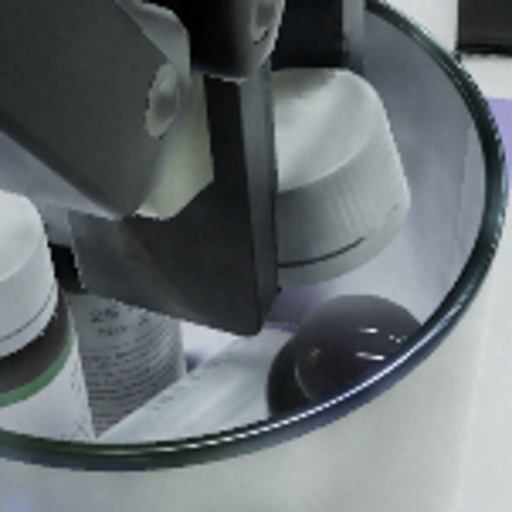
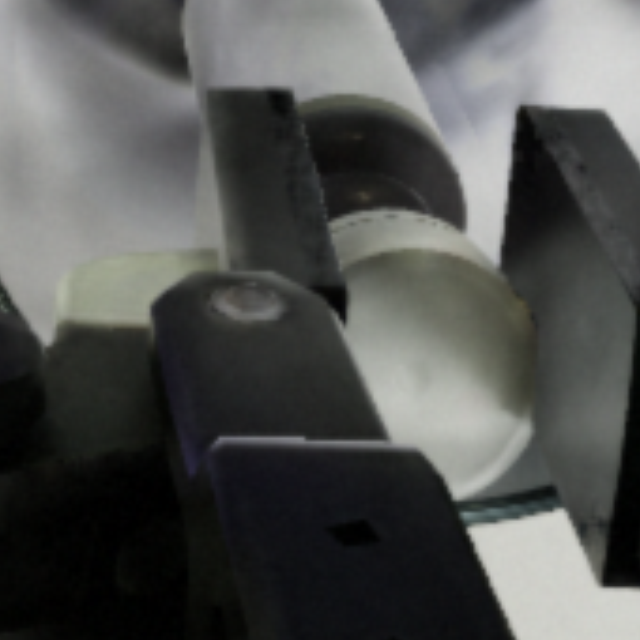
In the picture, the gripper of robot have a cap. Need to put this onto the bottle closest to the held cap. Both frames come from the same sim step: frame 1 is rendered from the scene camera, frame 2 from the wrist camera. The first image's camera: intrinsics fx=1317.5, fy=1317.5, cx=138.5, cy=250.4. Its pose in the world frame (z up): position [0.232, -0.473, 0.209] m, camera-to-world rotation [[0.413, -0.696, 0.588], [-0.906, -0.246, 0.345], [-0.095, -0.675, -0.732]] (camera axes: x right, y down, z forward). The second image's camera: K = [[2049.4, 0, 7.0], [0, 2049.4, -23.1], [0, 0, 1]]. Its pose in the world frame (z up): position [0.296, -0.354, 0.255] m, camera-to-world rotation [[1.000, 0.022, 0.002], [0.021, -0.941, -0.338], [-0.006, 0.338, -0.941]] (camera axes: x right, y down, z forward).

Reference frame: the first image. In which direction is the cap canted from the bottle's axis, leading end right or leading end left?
right
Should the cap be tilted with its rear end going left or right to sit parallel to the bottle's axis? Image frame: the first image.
right
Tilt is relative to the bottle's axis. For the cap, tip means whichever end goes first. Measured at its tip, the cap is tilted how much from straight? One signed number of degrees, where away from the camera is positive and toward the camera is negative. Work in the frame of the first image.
-3.6°
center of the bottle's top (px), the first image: [360, 343]
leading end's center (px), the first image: [312, 218]
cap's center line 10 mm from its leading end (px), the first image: [289, 150]
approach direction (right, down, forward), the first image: [0.10, 0.68, 0.73]
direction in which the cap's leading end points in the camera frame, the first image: [0.33, 0.70, 0.63]
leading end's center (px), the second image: [384, 335]
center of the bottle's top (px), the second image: [361, 269]
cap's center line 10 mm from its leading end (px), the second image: [405, 367]
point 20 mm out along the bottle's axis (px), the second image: [398, 378]
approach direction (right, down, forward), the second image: [0.01, -0.34, 0.94]
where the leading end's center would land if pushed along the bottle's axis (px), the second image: [344, 216]
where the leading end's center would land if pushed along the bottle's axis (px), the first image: [312, 343]
